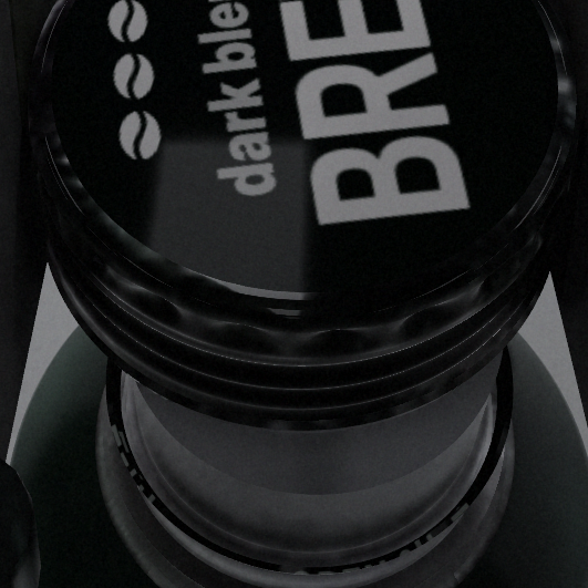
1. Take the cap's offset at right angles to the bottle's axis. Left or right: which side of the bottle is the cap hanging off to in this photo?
left
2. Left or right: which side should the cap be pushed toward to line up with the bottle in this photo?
right
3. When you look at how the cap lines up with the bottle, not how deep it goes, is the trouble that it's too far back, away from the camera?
No
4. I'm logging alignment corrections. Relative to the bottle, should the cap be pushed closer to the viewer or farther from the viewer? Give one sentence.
It should be pushed farther from the viewer.
